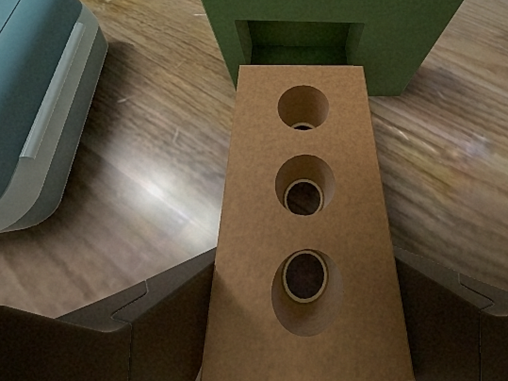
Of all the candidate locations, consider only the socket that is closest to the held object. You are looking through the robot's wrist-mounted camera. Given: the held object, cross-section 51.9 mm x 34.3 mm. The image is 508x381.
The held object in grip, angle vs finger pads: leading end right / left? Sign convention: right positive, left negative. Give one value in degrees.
-2

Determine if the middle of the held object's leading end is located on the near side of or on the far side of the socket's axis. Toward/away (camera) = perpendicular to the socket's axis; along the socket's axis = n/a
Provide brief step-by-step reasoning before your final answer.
Leading end at (302, 87), socket at (300, 52)
Gap along the axis ≈ 14.1 mm
Pushed straight in, it lands at (301, 64)
Its miss has a component of 12.2 px to the far side
Scale that way ≈ 1.38 px/mm
Offset = 12.2 / 1.38 = 8.8 mm
Answer: far side
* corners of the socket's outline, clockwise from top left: (233, 19), (365, 23), (349, 76), (249, 75)
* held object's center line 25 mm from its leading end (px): (303, 135)
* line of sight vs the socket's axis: 47°
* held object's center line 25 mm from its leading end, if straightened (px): (303, 135)
